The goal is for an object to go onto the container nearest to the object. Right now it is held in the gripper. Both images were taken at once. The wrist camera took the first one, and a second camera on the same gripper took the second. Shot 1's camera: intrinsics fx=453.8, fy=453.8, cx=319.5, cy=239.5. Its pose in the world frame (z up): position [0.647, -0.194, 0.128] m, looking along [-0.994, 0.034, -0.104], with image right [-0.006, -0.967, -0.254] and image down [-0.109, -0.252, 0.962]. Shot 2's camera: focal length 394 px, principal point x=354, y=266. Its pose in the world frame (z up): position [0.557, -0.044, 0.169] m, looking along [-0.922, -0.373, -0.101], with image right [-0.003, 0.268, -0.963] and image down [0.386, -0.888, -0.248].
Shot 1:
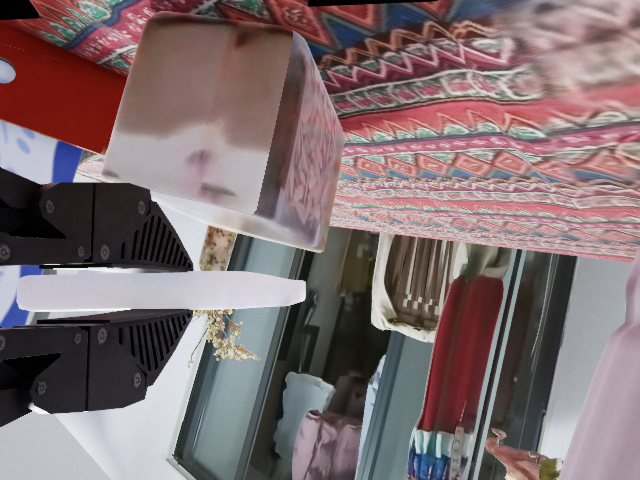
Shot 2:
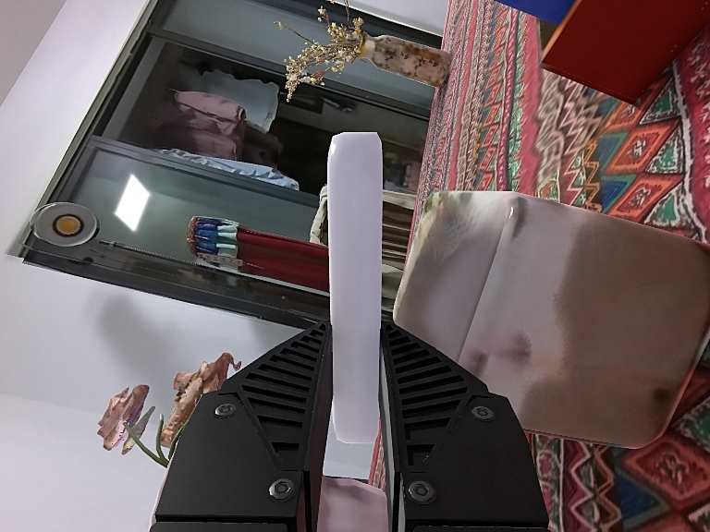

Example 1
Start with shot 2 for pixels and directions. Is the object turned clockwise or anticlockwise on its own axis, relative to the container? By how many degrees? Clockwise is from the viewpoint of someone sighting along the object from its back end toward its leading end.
4° clockwise

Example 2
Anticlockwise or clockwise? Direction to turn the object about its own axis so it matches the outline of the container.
Anticlockwise

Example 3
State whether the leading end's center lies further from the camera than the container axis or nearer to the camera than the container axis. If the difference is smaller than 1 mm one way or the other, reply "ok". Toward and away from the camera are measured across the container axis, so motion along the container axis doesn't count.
Nearer

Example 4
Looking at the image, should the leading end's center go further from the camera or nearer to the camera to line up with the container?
Further

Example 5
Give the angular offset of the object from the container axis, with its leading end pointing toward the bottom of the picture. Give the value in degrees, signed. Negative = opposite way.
-15

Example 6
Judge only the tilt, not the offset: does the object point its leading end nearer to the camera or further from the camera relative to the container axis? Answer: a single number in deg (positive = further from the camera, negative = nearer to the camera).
-5

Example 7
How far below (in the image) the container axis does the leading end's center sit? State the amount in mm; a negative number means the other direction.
-11
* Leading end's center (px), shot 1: x=185, y=276
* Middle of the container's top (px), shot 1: x=231, y=222
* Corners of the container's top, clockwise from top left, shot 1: x=90, y=174, x=263, y=214, x=325, y=254, x=213, y=227
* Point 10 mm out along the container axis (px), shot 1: x=227, y=237
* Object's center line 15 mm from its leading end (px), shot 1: x=184, y=300
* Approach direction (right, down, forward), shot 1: [0.25, -0.96, 0.10]
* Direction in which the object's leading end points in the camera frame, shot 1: [-0.02, -0.99, 0.11]
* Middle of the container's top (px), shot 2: x=432, y=276
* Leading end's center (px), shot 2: x=373, y=239
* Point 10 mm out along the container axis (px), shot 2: x=416, y=271
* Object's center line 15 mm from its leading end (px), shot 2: x=345, y=239
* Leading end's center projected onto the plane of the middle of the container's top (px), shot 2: x=447, y=258
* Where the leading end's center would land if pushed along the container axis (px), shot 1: x=203, y=213
